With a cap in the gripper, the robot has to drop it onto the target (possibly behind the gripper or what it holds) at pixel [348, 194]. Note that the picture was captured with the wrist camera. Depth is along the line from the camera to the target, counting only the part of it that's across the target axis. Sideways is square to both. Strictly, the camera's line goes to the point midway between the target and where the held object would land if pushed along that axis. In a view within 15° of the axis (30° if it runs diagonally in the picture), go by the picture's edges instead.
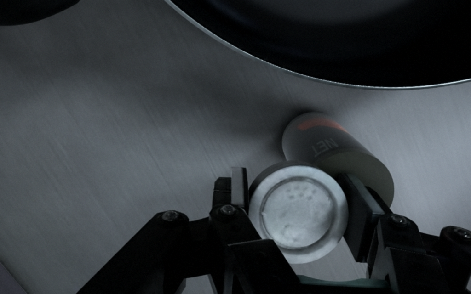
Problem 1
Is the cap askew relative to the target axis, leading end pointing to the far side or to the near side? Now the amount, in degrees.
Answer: far side, 6°
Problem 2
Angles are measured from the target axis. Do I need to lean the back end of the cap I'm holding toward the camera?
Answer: No.
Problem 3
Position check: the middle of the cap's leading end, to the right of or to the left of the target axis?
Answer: left
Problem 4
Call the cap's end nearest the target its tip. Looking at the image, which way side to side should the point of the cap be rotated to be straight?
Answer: Right
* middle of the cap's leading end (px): (291, 206)
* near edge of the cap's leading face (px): (271, 165)
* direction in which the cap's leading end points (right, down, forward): [-0.05, -0.14, 0.99]
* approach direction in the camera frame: [0.02, -0.29, 0.96]
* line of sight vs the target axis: 29°
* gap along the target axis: 8.0 mm
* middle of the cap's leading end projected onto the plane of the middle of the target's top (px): (289, 198)
